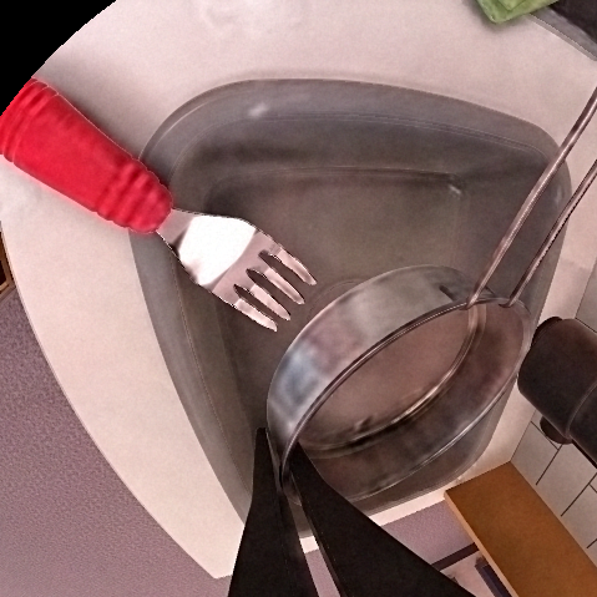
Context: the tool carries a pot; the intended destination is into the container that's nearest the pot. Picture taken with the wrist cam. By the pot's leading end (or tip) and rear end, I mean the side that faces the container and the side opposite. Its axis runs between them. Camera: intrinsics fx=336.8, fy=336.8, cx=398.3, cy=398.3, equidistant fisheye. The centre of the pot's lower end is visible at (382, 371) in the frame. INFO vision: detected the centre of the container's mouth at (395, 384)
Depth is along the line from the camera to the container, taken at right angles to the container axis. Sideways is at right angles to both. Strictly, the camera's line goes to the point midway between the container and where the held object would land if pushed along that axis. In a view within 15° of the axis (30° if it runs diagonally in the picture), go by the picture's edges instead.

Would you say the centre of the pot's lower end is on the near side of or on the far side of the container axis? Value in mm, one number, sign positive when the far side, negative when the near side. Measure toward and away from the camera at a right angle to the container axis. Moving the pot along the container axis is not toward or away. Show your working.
Leading end at (382, 371), container at (395, 384)
Gap along the axis ≈ 16.0 mm
Pushed straight in, it lands at (365, 348)
Its miss has a component of 46.1 px to the near side
Scale that way ≈ 1.64 px/mm
Offset = 46.1 / 1.64 = 28.1 mm
Final answer: -28.1
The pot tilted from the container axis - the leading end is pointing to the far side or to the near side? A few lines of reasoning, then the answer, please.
If it were straight, the pot would be seen about 45° from end-on
It's seen about 59° from end-on
Its rear end leans 59 - 45 = 14° to the far side, so its leading end points to the near side
Final answer: near side
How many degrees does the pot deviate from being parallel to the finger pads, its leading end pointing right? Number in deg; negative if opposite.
-9
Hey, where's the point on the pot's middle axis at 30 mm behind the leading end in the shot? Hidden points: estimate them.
(429, 432)
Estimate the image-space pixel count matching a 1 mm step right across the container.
2.2
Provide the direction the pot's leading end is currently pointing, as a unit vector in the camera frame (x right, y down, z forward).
[-0.54, -0.72, 0.44]
